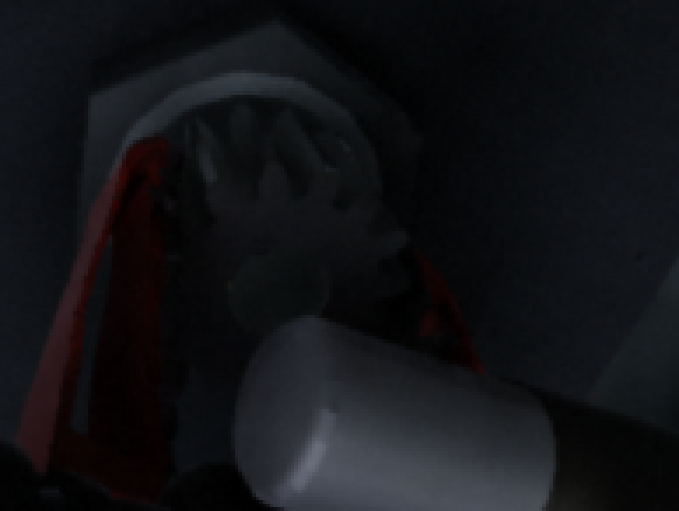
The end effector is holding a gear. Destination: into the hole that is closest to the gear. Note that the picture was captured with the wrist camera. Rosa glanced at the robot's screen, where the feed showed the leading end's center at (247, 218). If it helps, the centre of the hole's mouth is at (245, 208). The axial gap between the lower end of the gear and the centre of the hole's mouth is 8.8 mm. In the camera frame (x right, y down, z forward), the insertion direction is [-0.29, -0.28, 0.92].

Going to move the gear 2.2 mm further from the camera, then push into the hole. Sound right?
Not yet. Swing the gear's back end 3° to the left and 3° nearer to the camera, pivoting on its leading end. Then make that move, and guide it straight in.
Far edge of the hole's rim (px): (274, 306)
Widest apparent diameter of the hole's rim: 236 px
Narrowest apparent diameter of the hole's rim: 214 px
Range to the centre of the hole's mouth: 17.2 cm
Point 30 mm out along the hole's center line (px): (269, 288)
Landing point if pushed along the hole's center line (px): (241, 198)
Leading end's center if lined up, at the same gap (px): (251, 229)
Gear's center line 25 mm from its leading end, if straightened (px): (267, 288)
